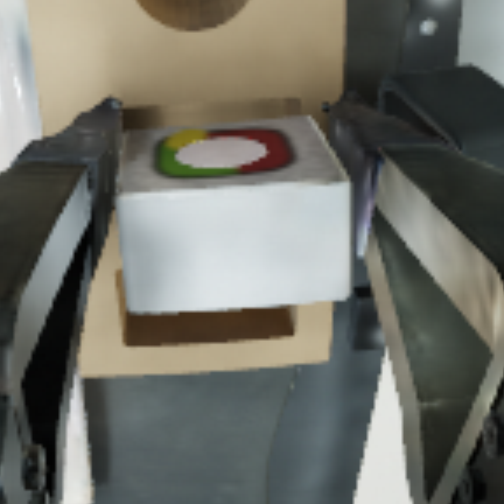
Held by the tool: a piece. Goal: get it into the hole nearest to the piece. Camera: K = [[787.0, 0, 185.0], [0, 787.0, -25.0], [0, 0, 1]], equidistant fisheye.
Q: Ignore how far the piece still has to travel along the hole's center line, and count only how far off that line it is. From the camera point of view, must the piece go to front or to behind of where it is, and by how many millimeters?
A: To front, 2 mm
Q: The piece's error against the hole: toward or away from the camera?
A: Away
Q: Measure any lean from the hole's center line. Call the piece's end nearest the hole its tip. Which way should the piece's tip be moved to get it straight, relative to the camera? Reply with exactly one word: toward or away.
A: toward
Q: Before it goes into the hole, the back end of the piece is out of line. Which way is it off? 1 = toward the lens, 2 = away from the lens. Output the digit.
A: 1
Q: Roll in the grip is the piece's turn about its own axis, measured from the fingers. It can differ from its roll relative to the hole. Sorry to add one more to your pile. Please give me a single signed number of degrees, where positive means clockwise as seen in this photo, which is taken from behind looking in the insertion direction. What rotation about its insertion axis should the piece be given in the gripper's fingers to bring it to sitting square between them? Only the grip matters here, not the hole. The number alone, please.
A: 4
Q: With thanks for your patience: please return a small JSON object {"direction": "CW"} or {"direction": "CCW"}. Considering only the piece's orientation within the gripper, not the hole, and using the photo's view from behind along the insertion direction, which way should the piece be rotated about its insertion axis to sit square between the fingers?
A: {"direction": "CW"}
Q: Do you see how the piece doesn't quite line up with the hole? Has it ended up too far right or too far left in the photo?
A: It's ended up too far right.
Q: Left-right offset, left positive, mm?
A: -3 mm
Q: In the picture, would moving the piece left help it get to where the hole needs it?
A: Yes
